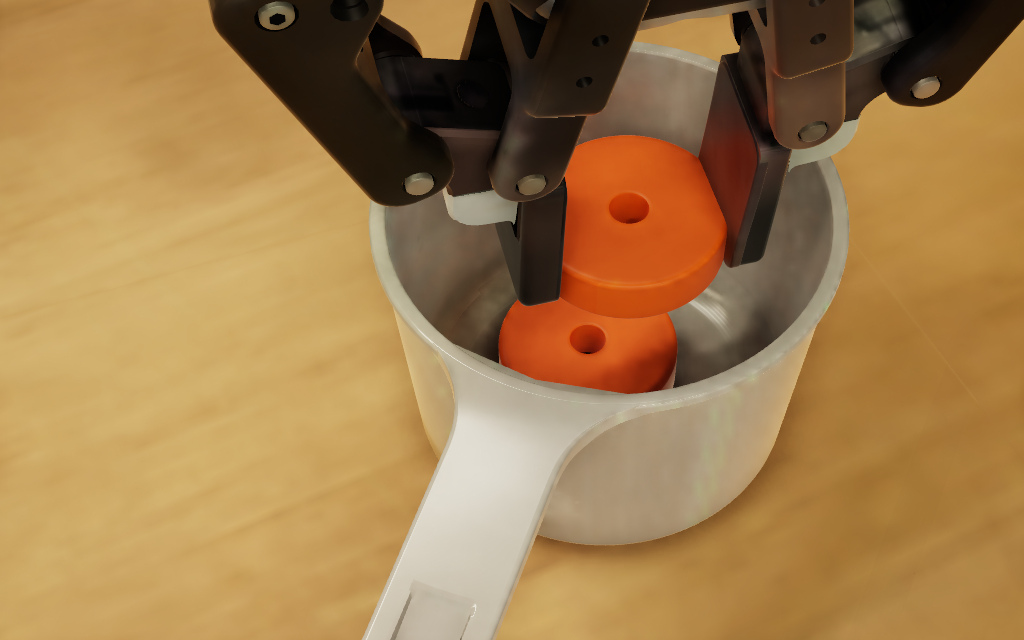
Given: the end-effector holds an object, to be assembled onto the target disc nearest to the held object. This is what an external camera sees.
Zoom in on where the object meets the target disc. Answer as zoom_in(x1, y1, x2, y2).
zoom_in(460, 90, 960, 590)
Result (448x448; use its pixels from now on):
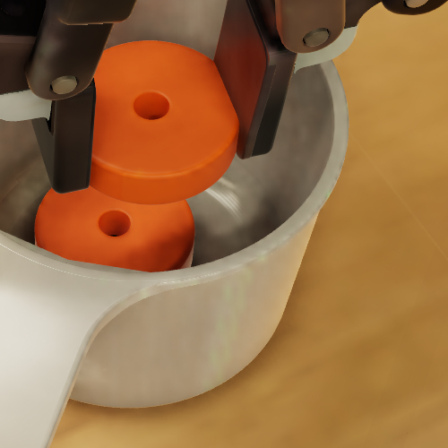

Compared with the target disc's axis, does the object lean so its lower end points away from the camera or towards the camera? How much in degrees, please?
0°

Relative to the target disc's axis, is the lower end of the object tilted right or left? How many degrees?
Left, 1°

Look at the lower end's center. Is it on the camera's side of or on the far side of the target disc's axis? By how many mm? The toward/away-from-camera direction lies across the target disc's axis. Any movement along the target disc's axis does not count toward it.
0 mm
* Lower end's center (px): (149, 136)
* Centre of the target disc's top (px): (114, 225)
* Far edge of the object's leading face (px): (151, 69)
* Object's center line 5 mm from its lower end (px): (150, 121)
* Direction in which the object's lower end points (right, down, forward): [0.01, 0.59, 0.81]
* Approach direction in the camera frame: [0.02, 0.59, 0.81]
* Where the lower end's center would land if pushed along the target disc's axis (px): (144, 227)
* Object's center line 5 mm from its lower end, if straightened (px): (150, 120)
